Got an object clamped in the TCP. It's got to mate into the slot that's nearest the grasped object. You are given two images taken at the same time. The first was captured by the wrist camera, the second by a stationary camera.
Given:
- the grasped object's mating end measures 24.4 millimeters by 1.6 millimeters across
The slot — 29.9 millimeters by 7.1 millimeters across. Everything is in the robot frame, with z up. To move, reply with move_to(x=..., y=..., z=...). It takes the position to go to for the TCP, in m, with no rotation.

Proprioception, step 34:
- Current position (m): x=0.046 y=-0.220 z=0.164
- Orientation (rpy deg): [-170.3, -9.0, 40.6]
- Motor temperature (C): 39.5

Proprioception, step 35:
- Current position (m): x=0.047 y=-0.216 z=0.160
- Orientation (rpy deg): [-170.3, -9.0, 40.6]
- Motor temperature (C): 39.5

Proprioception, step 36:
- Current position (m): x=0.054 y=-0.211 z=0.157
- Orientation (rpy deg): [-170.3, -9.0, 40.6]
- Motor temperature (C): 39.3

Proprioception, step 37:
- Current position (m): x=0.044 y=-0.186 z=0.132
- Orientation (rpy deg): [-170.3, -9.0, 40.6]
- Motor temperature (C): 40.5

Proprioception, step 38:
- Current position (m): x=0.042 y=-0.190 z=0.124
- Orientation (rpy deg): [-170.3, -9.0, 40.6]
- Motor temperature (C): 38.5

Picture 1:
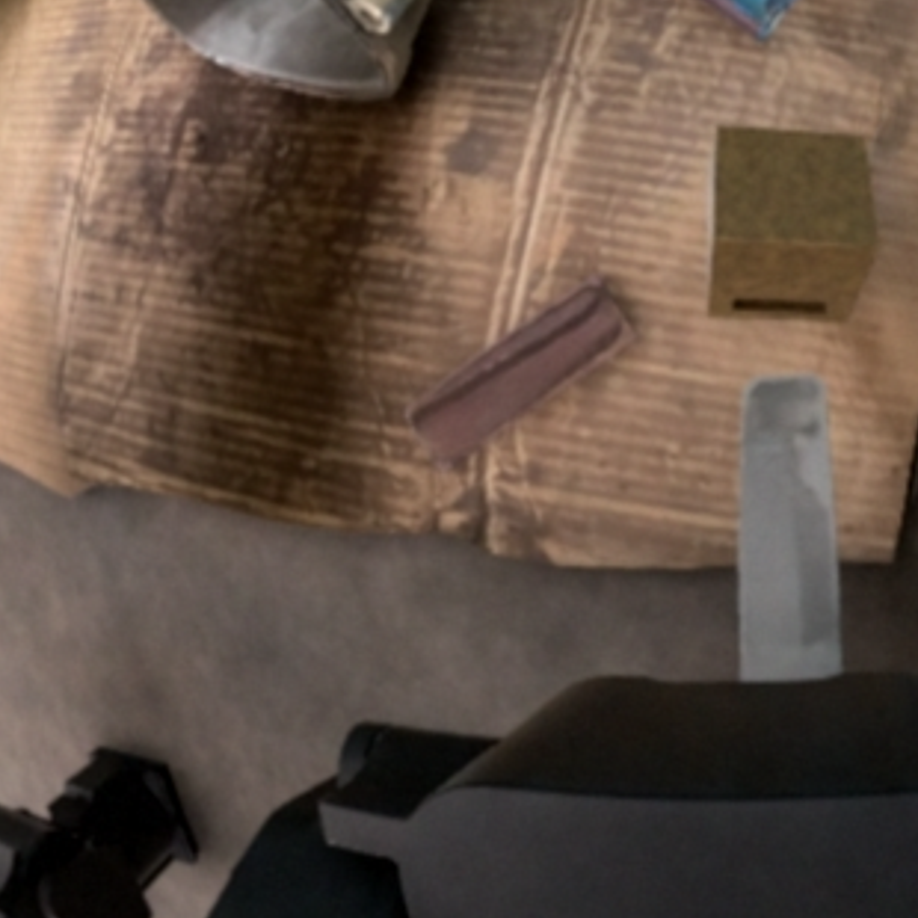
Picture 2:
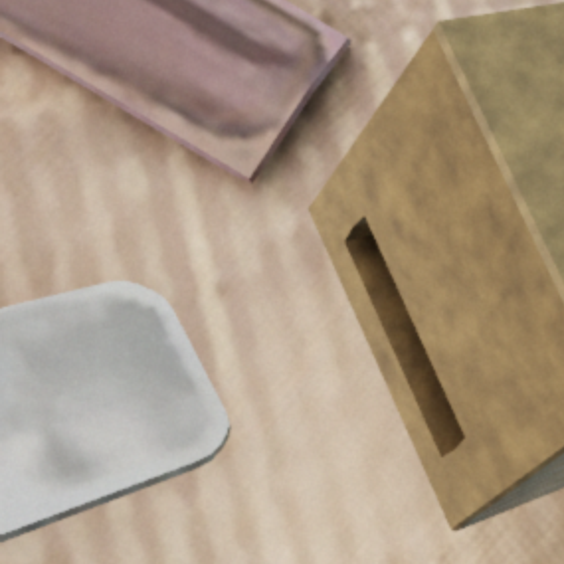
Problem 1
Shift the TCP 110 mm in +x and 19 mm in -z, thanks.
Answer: move_to(x=0.152, y=-0.190, z=0.105)
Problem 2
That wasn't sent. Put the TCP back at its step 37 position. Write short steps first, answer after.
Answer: Now at x=0.042 y=-0.190 z=0.124
Move by x=0.002 y=0.004 z=0.008
x: 0.042 + 0.002 = 0.044
y: -0.190 + 0.004 = -0.186
z: 0.124 + 0.008 = 0.132
So: move_to(x=0.044, y=-0.186, z=0.132)
